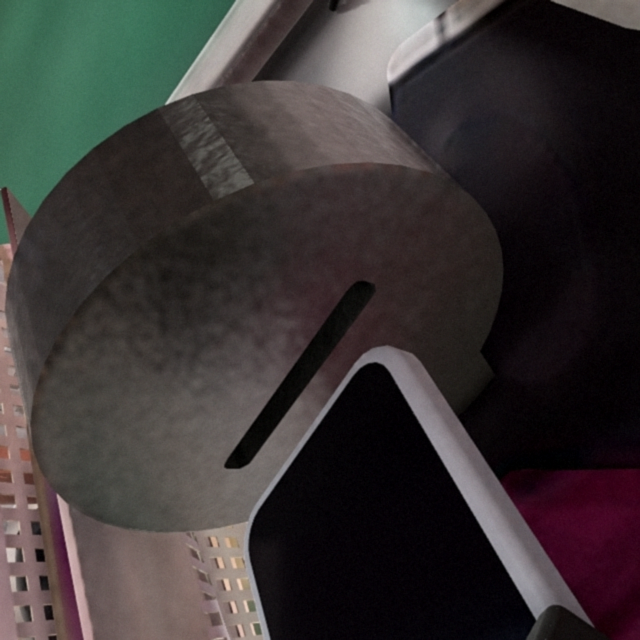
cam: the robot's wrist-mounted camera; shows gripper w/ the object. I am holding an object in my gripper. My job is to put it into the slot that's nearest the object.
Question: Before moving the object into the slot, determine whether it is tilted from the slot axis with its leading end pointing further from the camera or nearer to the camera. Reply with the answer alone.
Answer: Further
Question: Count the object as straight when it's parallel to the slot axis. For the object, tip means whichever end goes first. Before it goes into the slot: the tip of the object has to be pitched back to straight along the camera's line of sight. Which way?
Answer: Toward the lens
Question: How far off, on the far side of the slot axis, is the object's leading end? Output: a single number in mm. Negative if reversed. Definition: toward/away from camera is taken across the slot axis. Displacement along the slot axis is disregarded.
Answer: -6
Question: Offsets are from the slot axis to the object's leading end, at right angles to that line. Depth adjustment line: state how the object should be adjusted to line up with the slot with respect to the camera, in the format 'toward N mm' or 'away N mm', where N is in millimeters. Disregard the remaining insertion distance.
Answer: away 6 mm
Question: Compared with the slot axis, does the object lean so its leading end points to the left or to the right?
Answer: Right
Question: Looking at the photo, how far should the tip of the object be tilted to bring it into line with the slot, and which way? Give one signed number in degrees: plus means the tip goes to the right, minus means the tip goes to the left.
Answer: -5°
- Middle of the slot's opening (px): (295, 382)
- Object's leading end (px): (313, 438)
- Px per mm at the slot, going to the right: 3.3
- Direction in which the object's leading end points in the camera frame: [-0.29, -0.57, 0.76]
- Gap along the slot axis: 23 mm
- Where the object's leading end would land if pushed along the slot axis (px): (280, 378)
